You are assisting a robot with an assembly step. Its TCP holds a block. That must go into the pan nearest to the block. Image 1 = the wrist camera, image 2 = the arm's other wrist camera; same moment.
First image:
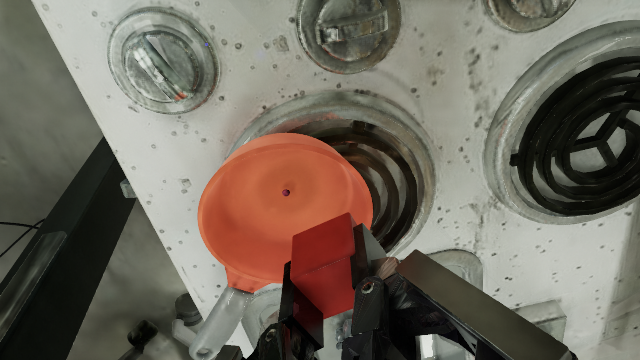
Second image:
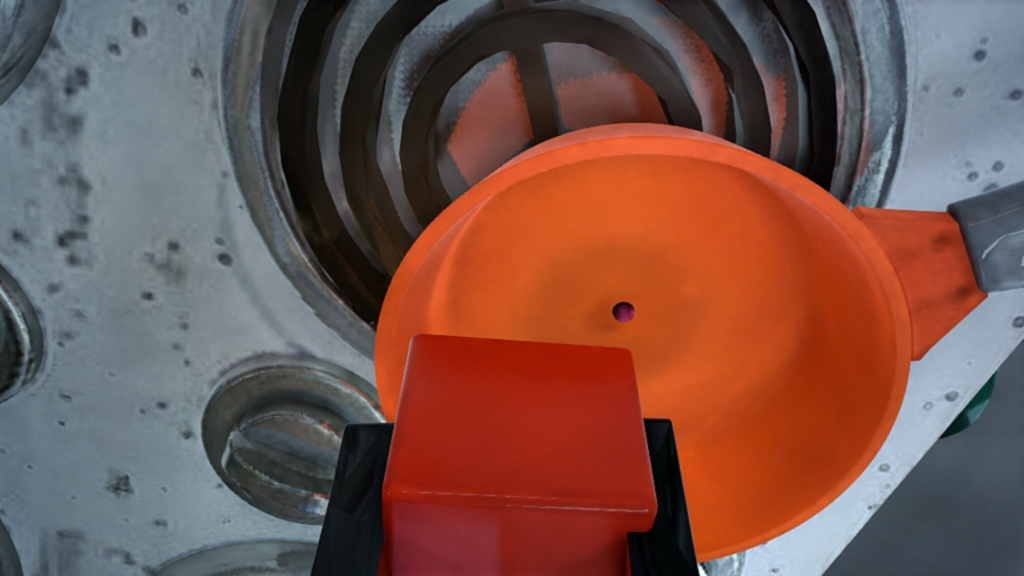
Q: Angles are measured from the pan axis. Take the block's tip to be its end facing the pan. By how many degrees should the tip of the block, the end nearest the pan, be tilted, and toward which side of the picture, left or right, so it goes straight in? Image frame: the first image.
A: 5° to the left

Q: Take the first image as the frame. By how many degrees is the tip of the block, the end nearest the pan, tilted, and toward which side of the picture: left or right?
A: 5° to the right

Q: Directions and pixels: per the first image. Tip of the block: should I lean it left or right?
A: Left.

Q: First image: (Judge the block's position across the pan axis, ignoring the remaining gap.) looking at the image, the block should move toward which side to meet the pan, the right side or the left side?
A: the left side

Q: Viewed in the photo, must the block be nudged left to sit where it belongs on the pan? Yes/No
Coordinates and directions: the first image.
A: Yes

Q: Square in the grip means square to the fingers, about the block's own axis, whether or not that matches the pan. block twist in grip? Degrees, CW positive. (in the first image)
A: +7°
